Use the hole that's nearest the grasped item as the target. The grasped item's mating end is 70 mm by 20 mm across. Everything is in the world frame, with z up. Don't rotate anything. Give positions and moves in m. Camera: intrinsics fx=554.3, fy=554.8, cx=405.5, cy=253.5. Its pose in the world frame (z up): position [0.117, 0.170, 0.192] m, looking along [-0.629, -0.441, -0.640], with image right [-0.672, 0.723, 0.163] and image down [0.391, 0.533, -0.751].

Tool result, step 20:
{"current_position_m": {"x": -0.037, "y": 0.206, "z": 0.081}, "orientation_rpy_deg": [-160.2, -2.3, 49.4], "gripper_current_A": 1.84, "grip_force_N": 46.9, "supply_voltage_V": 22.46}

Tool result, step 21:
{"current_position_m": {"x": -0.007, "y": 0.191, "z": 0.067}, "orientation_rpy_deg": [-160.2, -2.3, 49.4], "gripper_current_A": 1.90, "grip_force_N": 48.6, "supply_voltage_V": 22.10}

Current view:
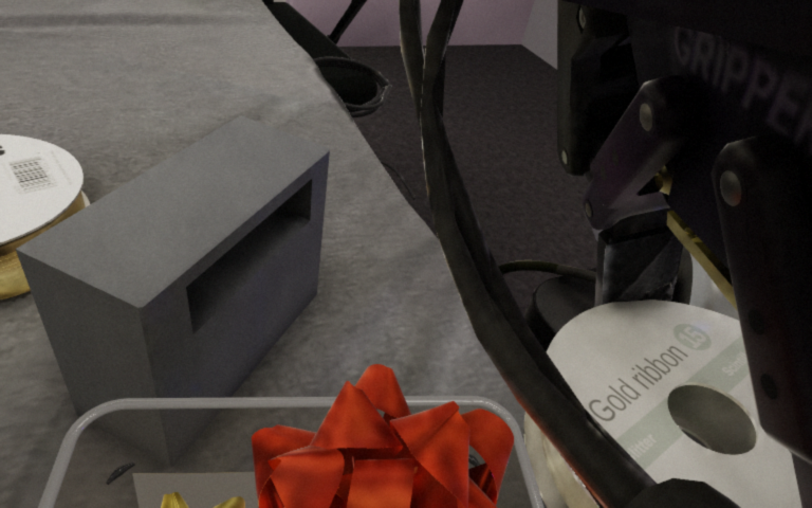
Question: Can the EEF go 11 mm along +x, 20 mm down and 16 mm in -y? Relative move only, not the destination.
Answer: {"x": 0.011, "y": -0.016, "z": -0.020}

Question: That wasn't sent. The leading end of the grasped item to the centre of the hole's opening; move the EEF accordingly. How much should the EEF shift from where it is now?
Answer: {"x": 0.012, "y": -0.102, "z": -0.012}

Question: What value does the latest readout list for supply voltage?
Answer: 22.10 V
